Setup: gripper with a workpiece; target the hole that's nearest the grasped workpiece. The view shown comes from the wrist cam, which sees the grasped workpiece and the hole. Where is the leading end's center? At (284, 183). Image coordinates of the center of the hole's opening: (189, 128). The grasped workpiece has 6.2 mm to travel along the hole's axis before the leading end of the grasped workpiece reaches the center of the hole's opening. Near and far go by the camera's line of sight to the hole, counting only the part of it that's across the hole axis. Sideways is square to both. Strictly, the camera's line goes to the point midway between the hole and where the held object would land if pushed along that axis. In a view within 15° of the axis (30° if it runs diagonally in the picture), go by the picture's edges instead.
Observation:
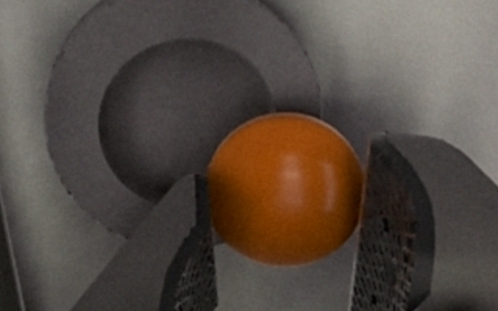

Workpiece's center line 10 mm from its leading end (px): (285, 204)
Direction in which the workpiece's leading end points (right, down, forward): [0.00, -0.41, 0.91]
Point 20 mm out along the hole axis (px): (202, 166)
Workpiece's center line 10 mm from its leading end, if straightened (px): (297, 204)
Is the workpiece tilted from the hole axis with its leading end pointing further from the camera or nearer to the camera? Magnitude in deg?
Further, 6.2 degrees
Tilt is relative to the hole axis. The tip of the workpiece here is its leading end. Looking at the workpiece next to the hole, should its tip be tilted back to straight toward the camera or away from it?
Its tip should be tilted back toward the camera.
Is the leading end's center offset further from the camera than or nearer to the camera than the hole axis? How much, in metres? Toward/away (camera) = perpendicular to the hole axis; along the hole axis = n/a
Further, 0.0163 m
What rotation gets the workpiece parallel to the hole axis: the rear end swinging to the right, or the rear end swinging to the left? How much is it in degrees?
Right, 11.4 degrees
